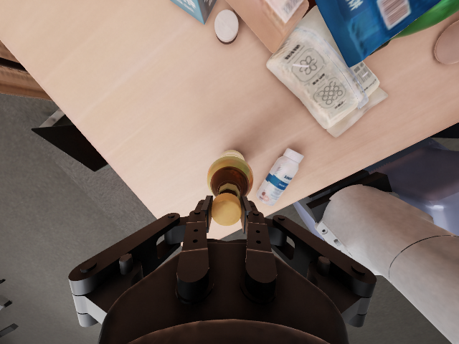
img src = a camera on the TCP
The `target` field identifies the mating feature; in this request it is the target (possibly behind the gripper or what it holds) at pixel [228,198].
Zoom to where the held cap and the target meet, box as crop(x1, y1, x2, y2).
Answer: crop(180, 160, 280, 260)
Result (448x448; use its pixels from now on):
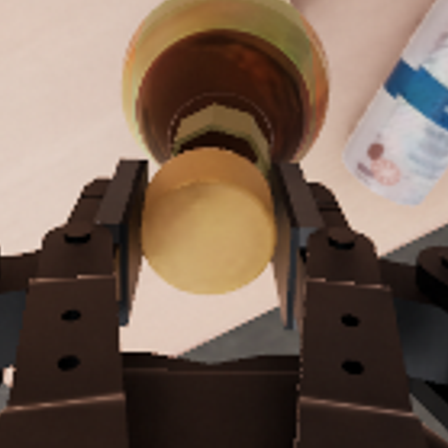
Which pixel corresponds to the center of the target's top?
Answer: (217, 171)
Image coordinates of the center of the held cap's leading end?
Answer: (208, 203)
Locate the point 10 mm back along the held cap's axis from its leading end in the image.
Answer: (208, 225)
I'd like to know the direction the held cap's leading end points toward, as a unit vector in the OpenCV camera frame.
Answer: [-0.02, -0.30, 0.95]
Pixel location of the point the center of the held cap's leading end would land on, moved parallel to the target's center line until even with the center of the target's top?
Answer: (208, 198)
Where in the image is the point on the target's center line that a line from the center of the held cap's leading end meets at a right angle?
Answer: (217, 176)
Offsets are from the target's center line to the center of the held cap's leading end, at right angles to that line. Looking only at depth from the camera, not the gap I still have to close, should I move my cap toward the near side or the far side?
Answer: Toward the near side.
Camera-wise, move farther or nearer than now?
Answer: Nearer
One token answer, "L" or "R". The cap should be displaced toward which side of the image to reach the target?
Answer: R
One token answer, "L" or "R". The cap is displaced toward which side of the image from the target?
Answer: L
